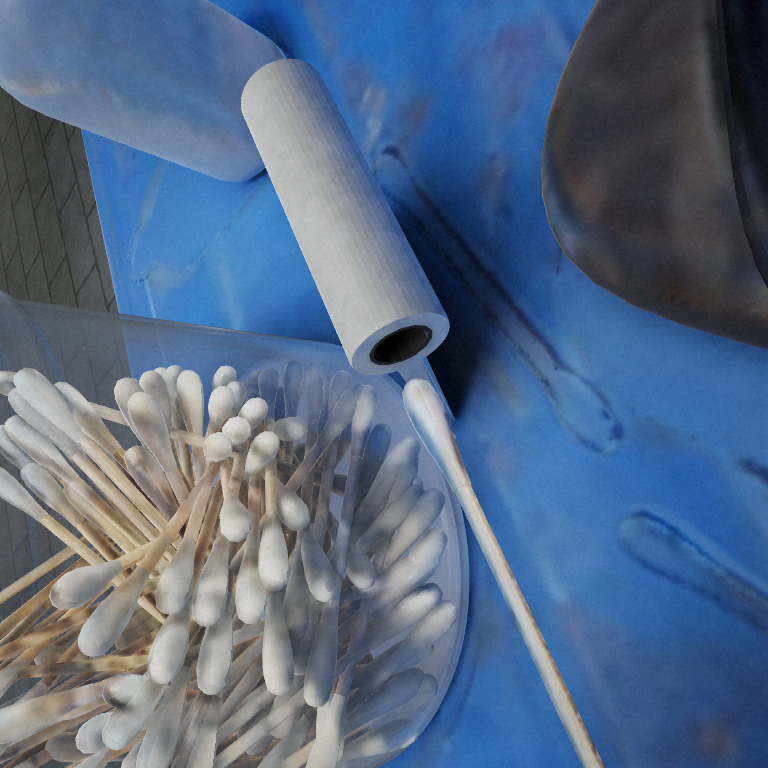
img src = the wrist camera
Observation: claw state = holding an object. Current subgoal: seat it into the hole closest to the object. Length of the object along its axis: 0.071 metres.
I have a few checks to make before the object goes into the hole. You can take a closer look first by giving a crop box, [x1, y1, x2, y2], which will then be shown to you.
[250, 310, 560, 620]
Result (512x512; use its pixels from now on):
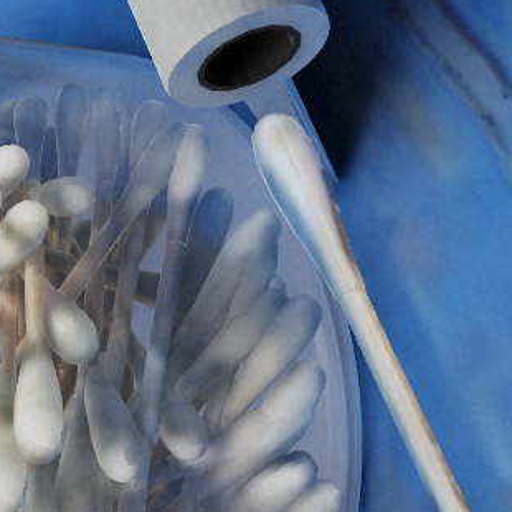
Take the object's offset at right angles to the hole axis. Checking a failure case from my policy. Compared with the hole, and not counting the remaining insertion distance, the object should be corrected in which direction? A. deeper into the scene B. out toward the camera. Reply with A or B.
B
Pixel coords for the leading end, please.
[268, 118]
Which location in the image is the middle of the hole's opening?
[249, 59]
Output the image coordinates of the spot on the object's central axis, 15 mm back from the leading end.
[351, 295]
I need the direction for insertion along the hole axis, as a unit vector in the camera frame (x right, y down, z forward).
[-0.37, -0.83, 0.40]
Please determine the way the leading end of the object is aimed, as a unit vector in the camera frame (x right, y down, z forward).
[-0.37, -0.83, 0.41]
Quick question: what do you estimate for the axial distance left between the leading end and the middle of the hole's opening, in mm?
3.0 mm
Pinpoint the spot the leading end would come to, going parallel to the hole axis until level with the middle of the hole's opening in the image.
[253, 86]
